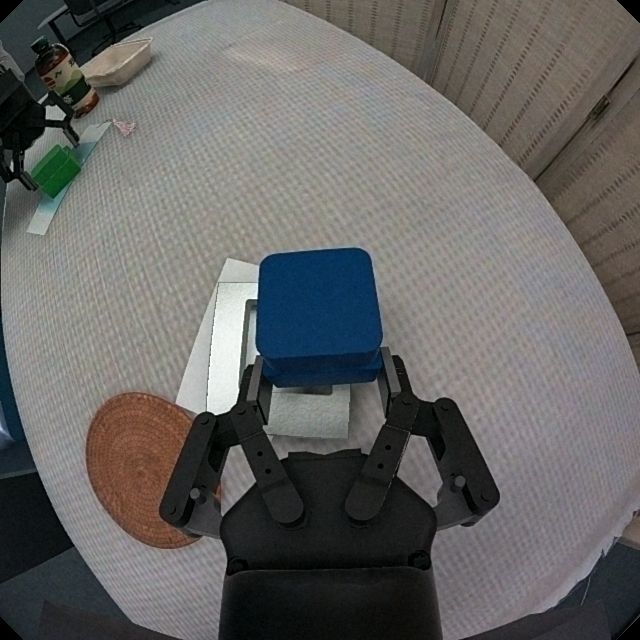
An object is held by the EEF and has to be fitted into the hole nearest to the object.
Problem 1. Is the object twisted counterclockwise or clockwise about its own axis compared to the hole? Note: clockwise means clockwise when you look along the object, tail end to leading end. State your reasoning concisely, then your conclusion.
Across its leading end, its midline runs from x=274, y=341 to x=370, y=334
Matched to the hole, that would run from x=274, y=336 to x=371, y=339
So it's rolled about 6° counterclockwise
Answer: Counterclockwise

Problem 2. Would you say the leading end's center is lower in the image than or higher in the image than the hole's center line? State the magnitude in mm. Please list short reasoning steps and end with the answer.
Leading end at x=322, y=337, hole at x=287, y=346
Gap along the axis ≈ 18.3 mm
Pushed straight in, it lands at x=322, y=341
Its miss has a component of 4.3 px up in the image
Scale that way ≈ 1.38 px/mm
Offset = 4.3 / 1.38 = 3.1 mm
Answer: 3.1 mm higher

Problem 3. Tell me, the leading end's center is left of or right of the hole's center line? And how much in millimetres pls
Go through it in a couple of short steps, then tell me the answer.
Leading end at x=322, y=337, hole at x=287, y=346
Gap along the axis ≈ 18.3 mm
Pushed straight in, it lands at x=322, y=341
Its miss has a component of 35.7 px right
Scale that way ≈ 1.39 px/mm
Offset = 35.7 / 1.39 = 25.7 mm
Answer: 25.7 mm right

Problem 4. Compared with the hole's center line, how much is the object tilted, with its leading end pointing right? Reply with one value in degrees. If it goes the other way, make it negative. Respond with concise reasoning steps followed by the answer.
Leading end at x=322, y=337
50 mm back along its center line: x=317, y=301
If it were straight, that would be at x=321, y=322
The difference has a component of 4.3 px left
At about 2.01 px/mm, that's 4.3 / 2.01 = 2.1 mm
Its tail end leans asin(2.1 / 50) = 2° that way, so its leading end points right
Answer: 2

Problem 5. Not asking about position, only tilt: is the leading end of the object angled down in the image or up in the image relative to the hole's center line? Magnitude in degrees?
13° down

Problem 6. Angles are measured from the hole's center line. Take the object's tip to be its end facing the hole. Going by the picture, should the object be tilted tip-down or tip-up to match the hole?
tip-up
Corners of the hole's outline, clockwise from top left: x=245, y=298, x=336, y=302, x=332, y=396, x=237, y=389
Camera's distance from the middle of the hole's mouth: 21.7 cm
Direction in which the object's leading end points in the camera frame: [0.06, 0.42, 0.91]
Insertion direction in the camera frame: [0.02, 0.21, 0.98]
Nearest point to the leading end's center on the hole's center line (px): x=283, y=342
